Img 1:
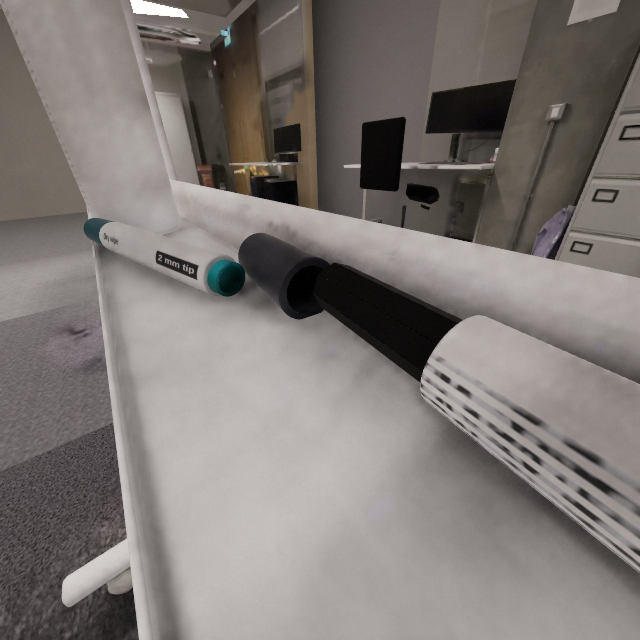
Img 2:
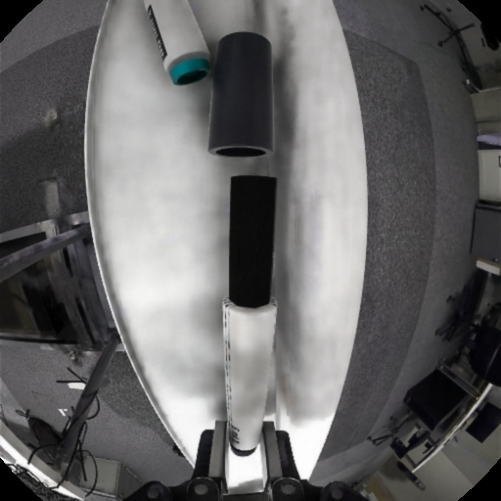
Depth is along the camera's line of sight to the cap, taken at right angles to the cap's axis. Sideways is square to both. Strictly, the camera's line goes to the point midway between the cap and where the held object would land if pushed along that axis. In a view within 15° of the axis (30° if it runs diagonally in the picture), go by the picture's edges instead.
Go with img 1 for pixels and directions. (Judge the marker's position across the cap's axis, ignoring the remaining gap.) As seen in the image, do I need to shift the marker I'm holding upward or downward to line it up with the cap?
downward
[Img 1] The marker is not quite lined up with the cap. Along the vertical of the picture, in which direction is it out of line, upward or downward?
Upward
